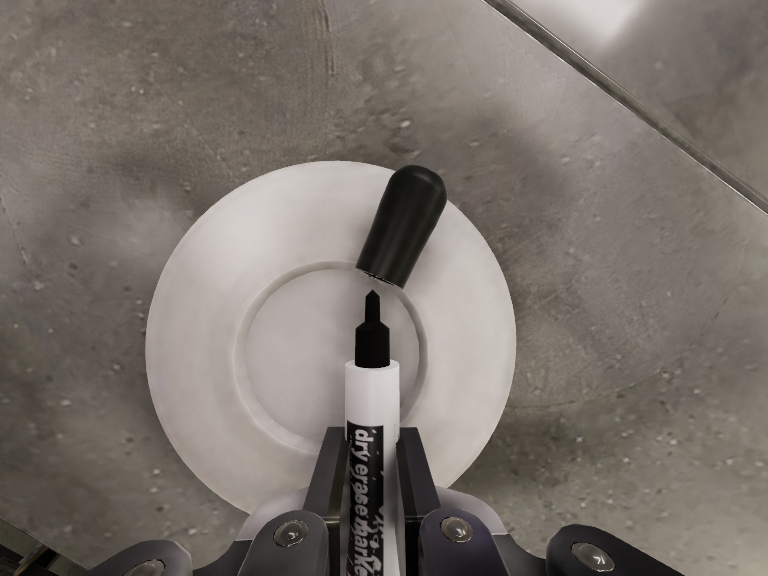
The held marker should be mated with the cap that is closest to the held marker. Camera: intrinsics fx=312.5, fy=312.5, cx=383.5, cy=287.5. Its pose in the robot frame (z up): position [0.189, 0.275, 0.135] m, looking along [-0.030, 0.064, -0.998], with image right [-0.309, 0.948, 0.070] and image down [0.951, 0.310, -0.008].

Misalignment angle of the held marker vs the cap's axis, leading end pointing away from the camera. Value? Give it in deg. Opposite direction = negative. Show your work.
If it were straight, the held marker would be seen about 89° from end-on
It's seen about 90° from end-on
Its tail end leans 90 - 89 = 1° away from the camera, so its leading end points towards the camera
=> -1
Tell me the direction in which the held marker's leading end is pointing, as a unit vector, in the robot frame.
[-0.95, -0.31, 0.01]
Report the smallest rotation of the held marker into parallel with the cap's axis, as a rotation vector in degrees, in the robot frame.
[0, 0, -24]
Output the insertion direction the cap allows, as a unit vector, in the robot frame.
[-0.99, 0.11, 0.01]
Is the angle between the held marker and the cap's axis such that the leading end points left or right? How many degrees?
Left, 24°
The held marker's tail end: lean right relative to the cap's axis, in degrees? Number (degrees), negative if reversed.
24
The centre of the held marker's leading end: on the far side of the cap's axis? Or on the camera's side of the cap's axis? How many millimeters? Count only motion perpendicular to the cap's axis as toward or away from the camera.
Hard to tell from this view: probably between 21.0 mm to the camera's side and 5.0 mm to the far side. I'd look again from closer, or from another side.
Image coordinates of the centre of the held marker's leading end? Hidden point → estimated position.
(372, 289)
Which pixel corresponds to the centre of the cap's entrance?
(378, 278)
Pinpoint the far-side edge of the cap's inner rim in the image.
(378, 279)
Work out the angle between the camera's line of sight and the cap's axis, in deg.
87°
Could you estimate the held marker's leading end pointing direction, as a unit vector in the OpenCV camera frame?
[0.00, -1.00, 0.00]
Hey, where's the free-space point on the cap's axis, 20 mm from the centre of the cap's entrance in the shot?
(352, 338)
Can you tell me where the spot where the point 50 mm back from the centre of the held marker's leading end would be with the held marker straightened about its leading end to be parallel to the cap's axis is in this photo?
(298, 454)
